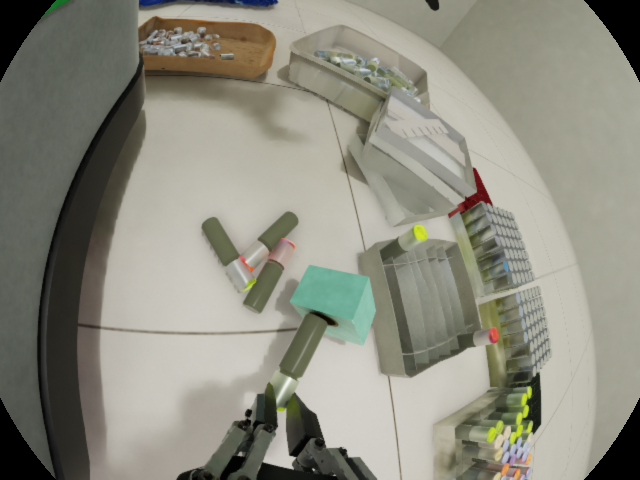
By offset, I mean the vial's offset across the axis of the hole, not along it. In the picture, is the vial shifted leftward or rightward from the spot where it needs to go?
It's shifted leftward.

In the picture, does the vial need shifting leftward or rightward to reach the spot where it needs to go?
It needs shifting rightward.
